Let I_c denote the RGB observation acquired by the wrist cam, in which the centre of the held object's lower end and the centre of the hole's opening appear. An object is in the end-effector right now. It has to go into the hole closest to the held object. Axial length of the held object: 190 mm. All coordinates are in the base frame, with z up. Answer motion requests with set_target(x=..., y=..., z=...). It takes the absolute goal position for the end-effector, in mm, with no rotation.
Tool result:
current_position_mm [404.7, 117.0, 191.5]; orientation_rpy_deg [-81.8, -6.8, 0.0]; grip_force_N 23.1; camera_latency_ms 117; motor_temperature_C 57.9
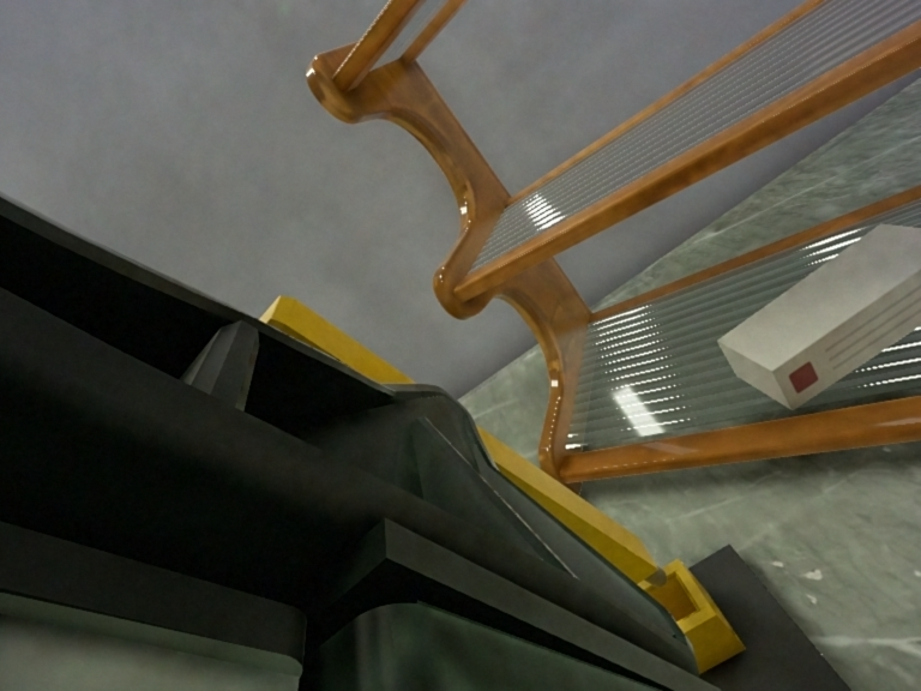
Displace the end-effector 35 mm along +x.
set_target(x=439.7, y=117.0, z=191.5)

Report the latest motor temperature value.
57.9 C
